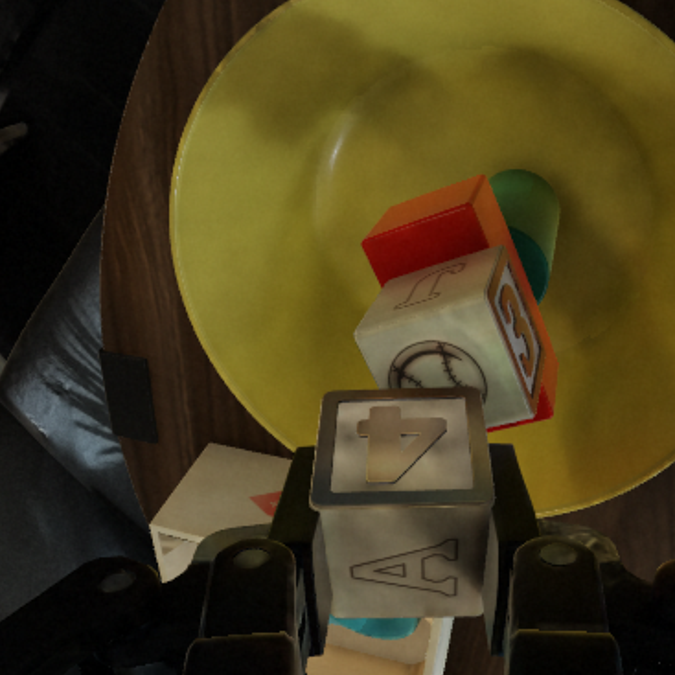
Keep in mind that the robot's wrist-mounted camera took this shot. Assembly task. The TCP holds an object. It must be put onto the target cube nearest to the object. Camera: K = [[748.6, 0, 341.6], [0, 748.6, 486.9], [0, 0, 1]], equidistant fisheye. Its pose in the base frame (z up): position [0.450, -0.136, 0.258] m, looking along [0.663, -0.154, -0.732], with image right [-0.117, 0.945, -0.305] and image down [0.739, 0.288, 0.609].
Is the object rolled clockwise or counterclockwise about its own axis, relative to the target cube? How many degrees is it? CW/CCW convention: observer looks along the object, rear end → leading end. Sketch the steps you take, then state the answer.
Across its leading end, its midline runs from (331, 451) to (478, 446)
Matched to the target cube, that would run from (339, 471) to (473, 424)
So it's rolled about 22° clockwise
So: 22° clockwise

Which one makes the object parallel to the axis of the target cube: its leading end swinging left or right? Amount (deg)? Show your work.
Leading end at (404, 448)
30 mm back along its center line: (405, 564)
If it were straight, that would be at (361, 550)
The difference has a component of 46.4 px right
At about 5.92 px/mm, that's 46.4 / 5.92 = 7.8 mm
Its rear end leans asin(7.8 / 30) = 15° that way, so its leading end points left
So: 15° right

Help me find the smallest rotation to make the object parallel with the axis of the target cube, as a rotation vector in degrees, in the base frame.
[15, -2, 0]

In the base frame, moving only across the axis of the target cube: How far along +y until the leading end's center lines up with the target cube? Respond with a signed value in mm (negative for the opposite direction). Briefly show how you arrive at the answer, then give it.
Move right ≈ 1.9 mm, along [0.13, 0.99, 0.00]
Move farther from the camera ≈ -9.2 mm, along [0.99, -0.13, 0.00]
y: 1.9 × 0.99 + -9.2 × -0.13 = 3.1 mm
So: 3.1

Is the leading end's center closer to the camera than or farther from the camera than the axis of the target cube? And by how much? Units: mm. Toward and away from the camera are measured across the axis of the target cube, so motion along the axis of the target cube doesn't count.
9.2 mm farther

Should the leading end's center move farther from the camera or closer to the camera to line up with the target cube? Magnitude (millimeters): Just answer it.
9.2 mm closer

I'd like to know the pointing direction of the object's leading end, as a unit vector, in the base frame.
[-0.04, -0.26, -0.97]

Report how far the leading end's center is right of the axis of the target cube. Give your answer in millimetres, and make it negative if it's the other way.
-1.9

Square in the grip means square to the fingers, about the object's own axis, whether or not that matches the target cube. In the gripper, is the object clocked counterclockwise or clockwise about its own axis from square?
counterclockwise

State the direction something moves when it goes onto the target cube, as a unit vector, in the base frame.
[0.00, 0.00, -1.00]
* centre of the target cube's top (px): (444, 377)
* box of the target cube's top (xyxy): [350, 294, 536, 448]
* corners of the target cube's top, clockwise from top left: (350, 335), (487, 294), (536, 420), (406, 448)
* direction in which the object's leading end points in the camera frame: [0.06, -0.69, 0.72]
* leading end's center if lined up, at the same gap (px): (428, 417)
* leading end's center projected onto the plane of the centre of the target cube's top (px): (422, 407)
